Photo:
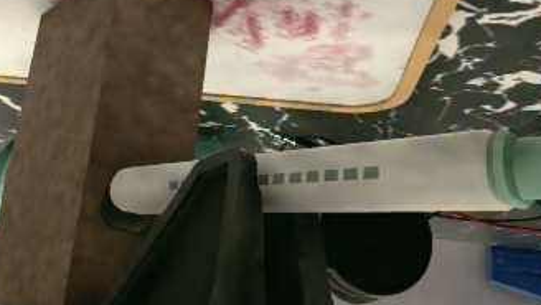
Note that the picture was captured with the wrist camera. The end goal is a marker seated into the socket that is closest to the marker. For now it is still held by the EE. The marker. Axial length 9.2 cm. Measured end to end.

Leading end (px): [131, 191]
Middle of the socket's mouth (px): [128, 207]
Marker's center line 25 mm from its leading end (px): [201, 187]
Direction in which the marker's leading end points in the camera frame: [-0.69, 0.12, 0.71]
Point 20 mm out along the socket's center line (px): [175, 204]
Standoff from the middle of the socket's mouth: 5.8 mm
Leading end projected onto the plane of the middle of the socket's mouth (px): [118, 192]
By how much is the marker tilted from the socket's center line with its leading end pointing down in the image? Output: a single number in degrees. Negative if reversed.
-2
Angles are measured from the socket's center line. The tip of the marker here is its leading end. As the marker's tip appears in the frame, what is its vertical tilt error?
Tip tilted up
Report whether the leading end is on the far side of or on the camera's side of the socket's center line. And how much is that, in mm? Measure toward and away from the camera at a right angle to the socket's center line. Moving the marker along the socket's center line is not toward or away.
2.5 mm to the camera's side
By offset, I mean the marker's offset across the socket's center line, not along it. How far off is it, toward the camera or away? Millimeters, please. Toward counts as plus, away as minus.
+2.5 mm
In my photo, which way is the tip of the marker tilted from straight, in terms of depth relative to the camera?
Toward the camera
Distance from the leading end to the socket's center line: 4.6 mm
